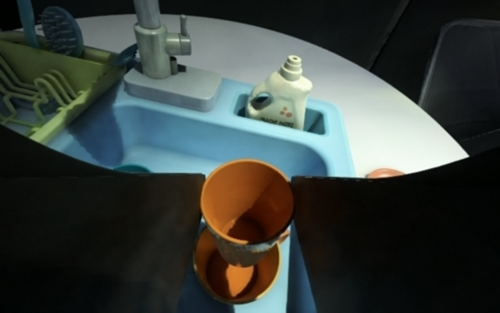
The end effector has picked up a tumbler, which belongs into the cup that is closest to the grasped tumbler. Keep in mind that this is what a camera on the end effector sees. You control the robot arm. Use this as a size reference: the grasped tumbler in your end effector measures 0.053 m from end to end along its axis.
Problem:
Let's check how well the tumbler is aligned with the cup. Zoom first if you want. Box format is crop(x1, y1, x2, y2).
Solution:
crop(150, 143, 320, 313)
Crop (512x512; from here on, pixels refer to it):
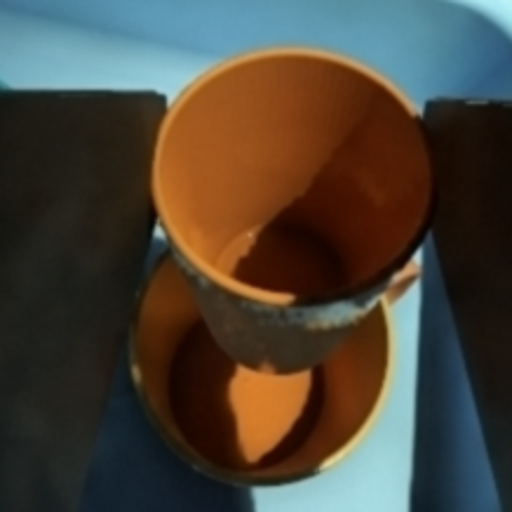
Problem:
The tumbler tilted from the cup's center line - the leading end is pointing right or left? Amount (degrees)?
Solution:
4° right
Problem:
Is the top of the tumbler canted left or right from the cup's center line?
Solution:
Left
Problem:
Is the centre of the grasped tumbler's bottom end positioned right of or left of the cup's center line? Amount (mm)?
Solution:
0.5 mm right
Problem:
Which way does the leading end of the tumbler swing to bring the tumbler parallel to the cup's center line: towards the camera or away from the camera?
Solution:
Towards
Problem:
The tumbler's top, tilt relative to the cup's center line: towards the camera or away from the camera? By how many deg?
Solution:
2° towards
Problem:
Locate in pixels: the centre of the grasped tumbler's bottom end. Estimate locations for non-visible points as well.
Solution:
(279, 294)
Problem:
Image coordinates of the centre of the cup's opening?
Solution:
(265, 327)
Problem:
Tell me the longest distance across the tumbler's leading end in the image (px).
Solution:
154
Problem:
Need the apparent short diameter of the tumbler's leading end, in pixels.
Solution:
151
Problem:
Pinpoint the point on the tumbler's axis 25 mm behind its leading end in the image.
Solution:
(286, 241)
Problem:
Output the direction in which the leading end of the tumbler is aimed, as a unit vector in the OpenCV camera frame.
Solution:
[-0.07, 0.65, 0.76]
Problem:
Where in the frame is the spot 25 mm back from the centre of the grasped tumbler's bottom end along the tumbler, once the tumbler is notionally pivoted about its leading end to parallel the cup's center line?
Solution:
(298, 240)
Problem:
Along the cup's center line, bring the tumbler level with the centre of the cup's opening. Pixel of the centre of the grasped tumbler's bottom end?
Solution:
(268, 325)
